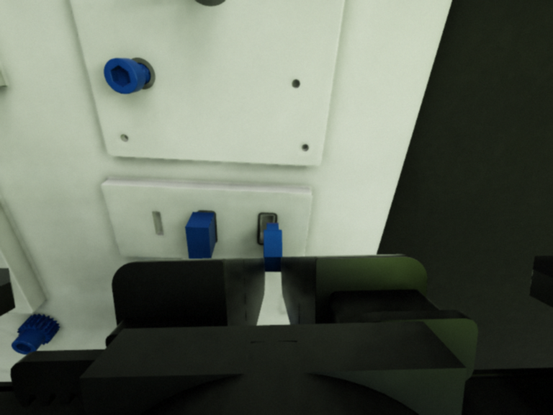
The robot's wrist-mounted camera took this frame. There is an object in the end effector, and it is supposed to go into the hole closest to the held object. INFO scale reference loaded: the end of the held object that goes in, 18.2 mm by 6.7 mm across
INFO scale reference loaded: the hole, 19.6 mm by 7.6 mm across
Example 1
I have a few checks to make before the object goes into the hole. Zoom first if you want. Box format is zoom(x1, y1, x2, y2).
zoom(210, 190, 310, 290)
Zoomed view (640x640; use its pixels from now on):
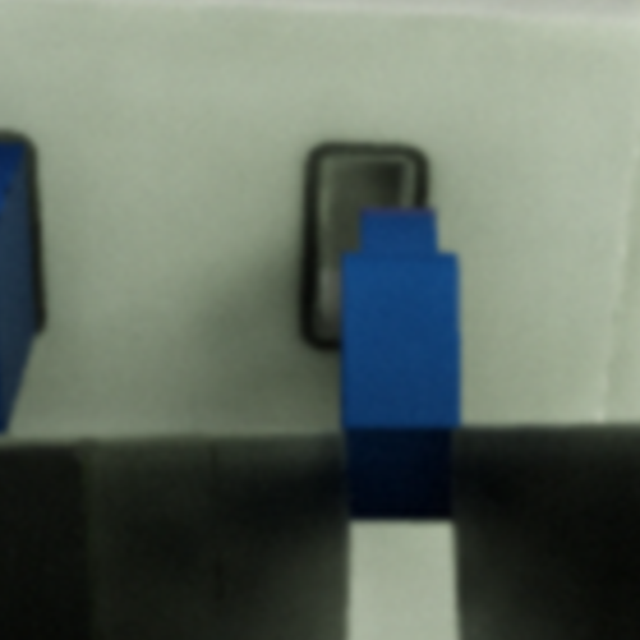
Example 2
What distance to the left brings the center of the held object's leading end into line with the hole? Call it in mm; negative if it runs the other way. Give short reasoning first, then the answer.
Leading end at (395, 292), hole at (363, 251)
Gap along the axis ≈ 4.4 mm
Pushed straight in, it lands at (395, 265)
Its miss has a component of 32.5 px to the right
Scale that way ≈ 10.66 px/mm
Offset = 32.5 / 10.66 = 3.0 mm
=> 3.0
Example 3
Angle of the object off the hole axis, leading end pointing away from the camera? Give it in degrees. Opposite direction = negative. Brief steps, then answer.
If it were straight, the object would be seen about 35° from end-on
It's seen about 34° from end-on
Its tail end leans 35 - 34 = 1° nearer to the camera, so its leading end points further from the camera
=> 1
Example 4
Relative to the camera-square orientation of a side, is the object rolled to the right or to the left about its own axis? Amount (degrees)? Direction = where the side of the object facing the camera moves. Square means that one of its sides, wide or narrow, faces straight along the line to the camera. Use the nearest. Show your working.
Across its leading end, its midline runs from (359, 292) to (432, 292)
Square to the camera, that would run from (359, 293) to (432, 291)
So it's rolled about 2° to the right
=> 2° right
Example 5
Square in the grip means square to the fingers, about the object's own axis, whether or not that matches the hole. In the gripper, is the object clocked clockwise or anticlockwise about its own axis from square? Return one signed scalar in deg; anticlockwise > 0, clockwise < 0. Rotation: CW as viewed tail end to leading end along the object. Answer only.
-3
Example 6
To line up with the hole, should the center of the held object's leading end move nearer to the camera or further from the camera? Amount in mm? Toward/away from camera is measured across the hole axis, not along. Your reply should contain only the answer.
1.6 mm nearer
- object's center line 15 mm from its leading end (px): (398, 392)
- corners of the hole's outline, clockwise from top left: (325, 159), (409, 163), (398, 337), (319, 334)
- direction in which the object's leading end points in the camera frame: [-0.03, -0.47, 0.88]
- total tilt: 1°
